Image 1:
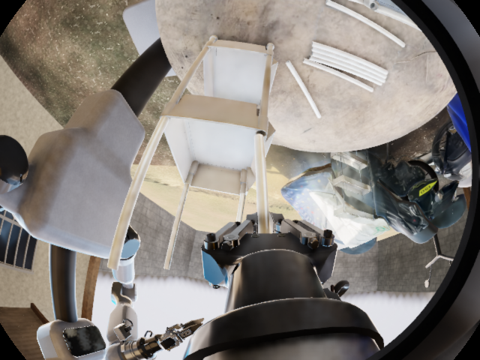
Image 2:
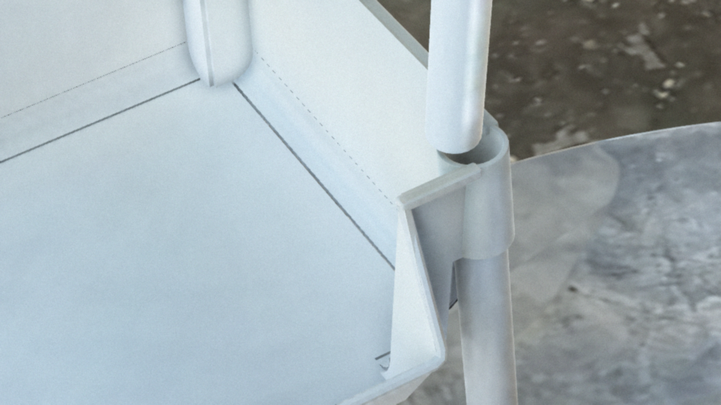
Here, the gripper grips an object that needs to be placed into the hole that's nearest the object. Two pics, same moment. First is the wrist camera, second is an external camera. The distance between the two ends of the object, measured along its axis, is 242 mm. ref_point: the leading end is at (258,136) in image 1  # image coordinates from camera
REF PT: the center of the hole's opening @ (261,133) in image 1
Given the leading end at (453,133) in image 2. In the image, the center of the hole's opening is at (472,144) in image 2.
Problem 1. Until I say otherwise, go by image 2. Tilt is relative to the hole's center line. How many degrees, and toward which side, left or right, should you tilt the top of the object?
6 degrees, left
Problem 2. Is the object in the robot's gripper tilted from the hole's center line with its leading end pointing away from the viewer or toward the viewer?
away
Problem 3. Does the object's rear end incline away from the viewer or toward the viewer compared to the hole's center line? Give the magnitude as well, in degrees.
6 degrees toward
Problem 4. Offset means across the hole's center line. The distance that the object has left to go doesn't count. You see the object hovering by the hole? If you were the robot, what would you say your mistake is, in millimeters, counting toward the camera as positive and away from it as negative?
-0.7 mm
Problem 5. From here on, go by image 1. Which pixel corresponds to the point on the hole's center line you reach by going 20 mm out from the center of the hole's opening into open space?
(259,144)
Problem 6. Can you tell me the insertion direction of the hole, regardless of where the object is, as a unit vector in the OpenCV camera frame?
[0.15, -0.89, 0.44]
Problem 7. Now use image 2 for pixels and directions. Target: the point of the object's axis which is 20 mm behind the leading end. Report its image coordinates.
(456,77)
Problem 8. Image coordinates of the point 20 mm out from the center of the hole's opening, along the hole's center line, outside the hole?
(467,83)
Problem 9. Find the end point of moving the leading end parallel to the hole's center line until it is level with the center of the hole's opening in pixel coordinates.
(454,144)
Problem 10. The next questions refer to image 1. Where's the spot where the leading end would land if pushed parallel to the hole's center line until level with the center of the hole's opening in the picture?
(258,134)
